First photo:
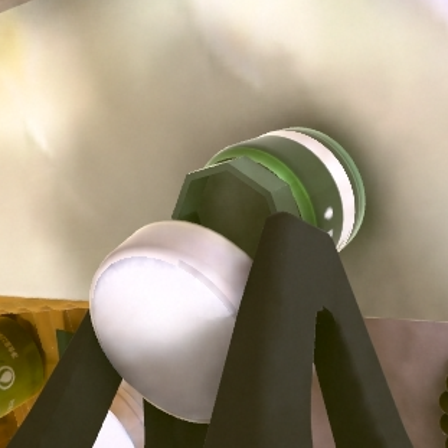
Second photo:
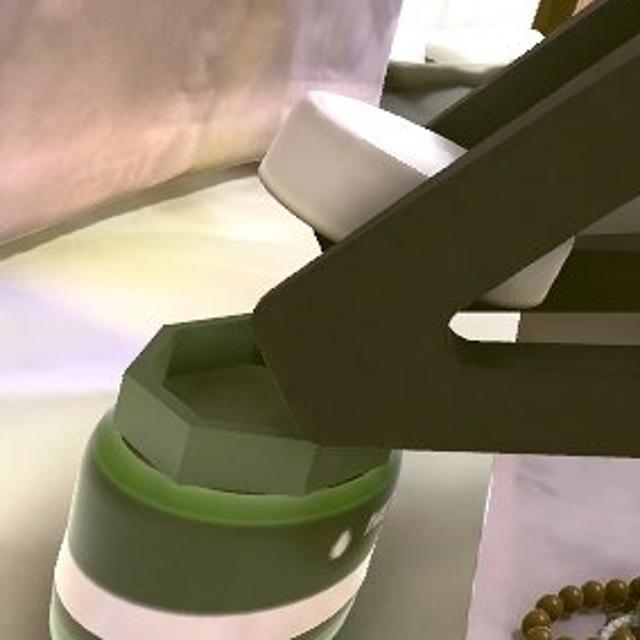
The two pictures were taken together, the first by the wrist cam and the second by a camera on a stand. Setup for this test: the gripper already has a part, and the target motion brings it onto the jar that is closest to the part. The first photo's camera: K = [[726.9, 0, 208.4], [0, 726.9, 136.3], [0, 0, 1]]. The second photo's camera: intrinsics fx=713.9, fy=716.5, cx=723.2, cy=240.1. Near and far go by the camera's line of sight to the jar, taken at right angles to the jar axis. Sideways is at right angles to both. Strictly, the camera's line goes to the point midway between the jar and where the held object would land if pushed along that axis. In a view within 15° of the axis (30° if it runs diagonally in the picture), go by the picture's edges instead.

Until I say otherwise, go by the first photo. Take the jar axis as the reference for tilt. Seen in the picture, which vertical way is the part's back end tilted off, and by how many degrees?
Down, 10°
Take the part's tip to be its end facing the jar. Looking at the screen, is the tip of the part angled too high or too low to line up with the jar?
Too high
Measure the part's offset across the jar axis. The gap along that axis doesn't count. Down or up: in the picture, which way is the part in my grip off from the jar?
down
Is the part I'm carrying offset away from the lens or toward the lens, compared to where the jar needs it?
It's offset toward the lens.
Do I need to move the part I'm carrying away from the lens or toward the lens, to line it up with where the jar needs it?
I need to move it away from the lens.
